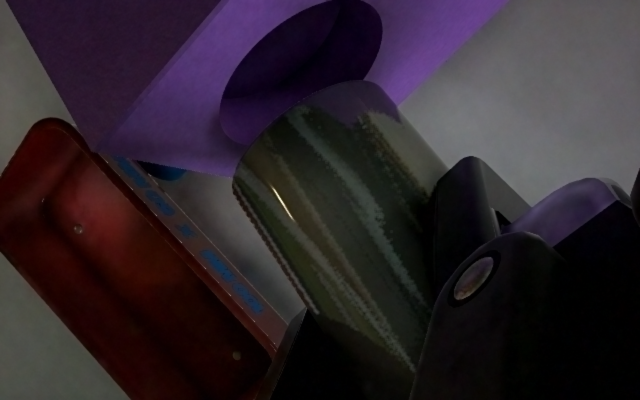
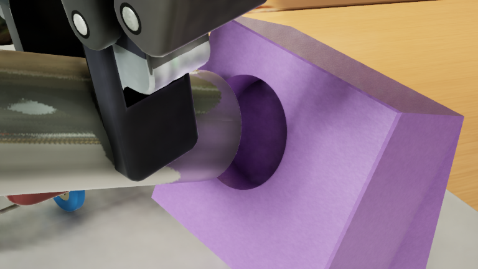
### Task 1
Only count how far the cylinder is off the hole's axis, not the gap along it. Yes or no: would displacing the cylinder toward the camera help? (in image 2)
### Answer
Yes

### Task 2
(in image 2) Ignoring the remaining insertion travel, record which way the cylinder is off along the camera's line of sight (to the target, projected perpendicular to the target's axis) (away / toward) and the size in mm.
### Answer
Away, 7.2 mm

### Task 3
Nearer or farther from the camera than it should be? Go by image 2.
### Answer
farther

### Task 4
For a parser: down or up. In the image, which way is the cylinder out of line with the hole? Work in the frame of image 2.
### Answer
up

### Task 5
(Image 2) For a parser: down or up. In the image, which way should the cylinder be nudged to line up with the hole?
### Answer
down
